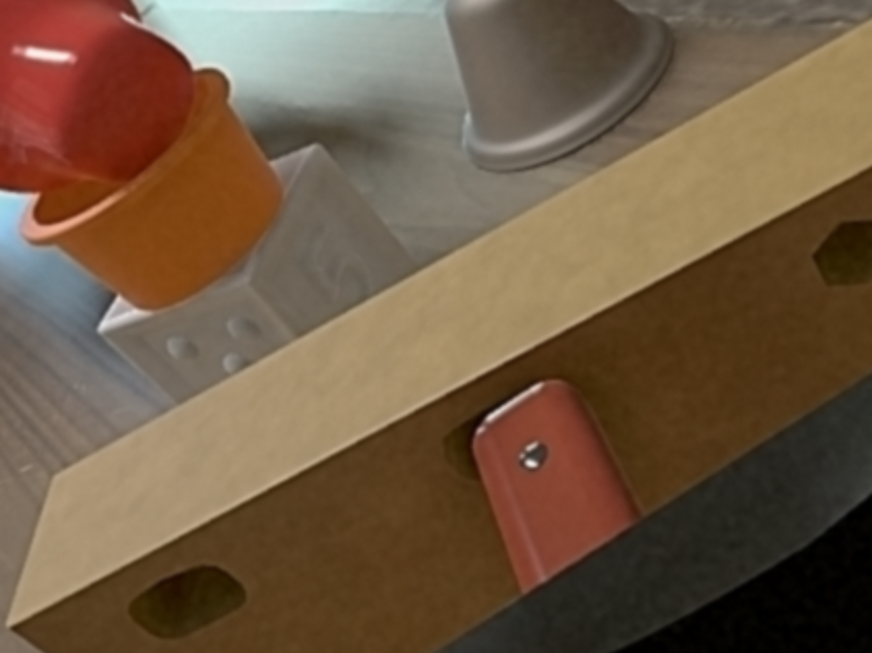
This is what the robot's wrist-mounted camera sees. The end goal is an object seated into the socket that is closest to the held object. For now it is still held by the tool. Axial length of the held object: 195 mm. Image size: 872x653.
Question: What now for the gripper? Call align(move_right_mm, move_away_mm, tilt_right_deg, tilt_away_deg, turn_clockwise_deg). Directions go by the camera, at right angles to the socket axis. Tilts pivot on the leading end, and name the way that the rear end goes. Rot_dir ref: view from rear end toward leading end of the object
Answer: align(-4.0, 7.2, -8, 0, 0)
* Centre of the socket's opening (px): [501, 437]
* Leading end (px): [525, 412]
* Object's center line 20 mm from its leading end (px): [568, 513]
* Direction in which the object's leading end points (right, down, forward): [-0.28, -0.50, 0.82]
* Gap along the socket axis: 3.7 mm
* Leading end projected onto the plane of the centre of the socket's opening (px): [522, 395]
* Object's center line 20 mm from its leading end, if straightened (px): [545, 517]
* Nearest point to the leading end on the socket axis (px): [504, 455]
